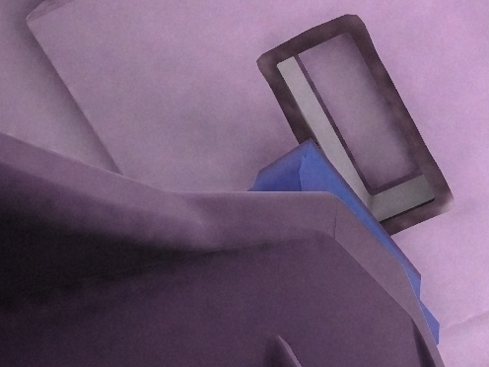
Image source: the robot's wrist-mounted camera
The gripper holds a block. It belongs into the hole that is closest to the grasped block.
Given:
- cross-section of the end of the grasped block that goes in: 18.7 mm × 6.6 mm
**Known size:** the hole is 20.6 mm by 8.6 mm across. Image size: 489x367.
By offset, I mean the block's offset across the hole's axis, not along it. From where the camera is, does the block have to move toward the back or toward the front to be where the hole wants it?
front

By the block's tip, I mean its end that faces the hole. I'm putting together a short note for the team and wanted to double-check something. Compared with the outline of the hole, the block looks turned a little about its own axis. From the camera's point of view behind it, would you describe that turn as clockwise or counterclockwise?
Counterclockwise

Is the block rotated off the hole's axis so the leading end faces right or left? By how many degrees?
Right, 1°
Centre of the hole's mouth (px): [357, 134]
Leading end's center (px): [341, 224]
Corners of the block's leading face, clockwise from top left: [258, 171], [310, 136], [421, 275], [370, 306]
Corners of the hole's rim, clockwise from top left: [272, 64], [349, 29], [438, 200], [365, 231]
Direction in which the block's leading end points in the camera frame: [0.04, -0.44, 0.90]
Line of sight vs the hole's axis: 22°
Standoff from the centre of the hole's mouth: 6.7 mm
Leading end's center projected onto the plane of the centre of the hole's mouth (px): [347, 196]
